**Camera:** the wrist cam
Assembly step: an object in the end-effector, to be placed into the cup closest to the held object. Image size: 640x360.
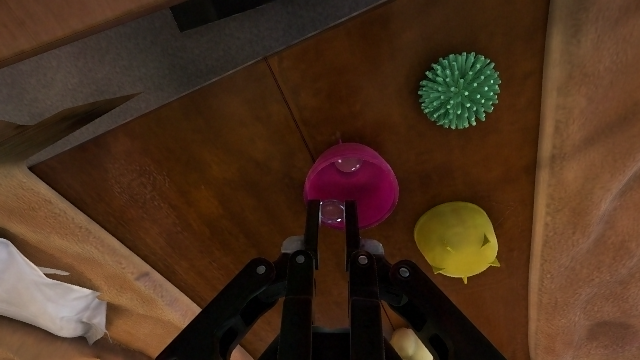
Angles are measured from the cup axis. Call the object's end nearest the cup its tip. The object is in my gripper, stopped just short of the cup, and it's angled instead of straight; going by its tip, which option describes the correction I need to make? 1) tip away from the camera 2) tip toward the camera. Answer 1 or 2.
1
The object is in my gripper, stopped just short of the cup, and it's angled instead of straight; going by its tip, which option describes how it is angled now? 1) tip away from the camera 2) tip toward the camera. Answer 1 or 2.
2
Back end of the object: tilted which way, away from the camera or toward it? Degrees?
Away from the camera, 5°
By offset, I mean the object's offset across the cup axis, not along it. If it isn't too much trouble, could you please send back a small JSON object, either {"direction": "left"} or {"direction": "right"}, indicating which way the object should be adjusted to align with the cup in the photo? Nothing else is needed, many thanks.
{"direction": "right"}
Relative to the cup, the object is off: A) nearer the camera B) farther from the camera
B
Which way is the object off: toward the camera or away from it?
Away from the camera, 6.7 mm.
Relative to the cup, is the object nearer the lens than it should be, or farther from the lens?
Farther
